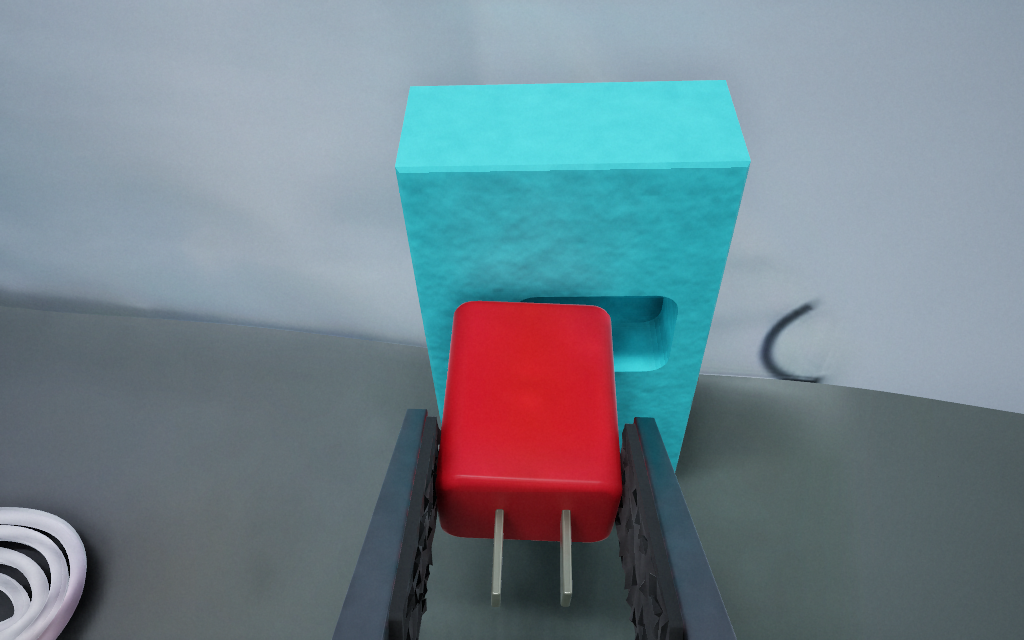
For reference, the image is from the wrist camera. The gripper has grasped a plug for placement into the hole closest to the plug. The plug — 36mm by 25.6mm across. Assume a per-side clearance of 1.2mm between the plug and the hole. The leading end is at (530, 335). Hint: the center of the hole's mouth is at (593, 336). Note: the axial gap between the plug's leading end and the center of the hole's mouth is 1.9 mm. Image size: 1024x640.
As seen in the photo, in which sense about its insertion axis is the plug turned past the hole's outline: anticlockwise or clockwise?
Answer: clockwise

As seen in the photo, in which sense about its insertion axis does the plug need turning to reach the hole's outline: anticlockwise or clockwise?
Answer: anticlockwise

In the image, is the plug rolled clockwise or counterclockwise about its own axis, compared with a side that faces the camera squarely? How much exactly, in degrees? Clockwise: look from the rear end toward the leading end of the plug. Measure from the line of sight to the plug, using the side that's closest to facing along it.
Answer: clockwise, 1 degree

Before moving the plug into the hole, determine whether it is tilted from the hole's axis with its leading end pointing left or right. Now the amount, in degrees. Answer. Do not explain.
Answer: right, 1 degree

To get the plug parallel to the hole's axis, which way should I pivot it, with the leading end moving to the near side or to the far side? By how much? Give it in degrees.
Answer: far side, 1 degree

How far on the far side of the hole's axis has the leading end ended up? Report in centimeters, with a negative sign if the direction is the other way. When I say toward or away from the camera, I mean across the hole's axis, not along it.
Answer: -0.3

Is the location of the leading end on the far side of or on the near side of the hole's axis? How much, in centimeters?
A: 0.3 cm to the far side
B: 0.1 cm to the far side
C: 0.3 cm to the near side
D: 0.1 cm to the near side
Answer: C

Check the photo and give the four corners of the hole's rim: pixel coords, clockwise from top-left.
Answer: (512, 297), (681, 295), (666, 371), (515, 372)

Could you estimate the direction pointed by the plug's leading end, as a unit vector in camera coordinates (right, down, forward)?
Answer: [0.03, -0.76, 0.65]

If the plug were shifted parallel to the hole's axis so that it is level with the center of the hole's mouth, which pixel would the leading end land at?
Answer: (530, 329)

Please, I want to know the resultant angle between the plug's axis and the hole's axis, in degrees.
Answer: 1 degree
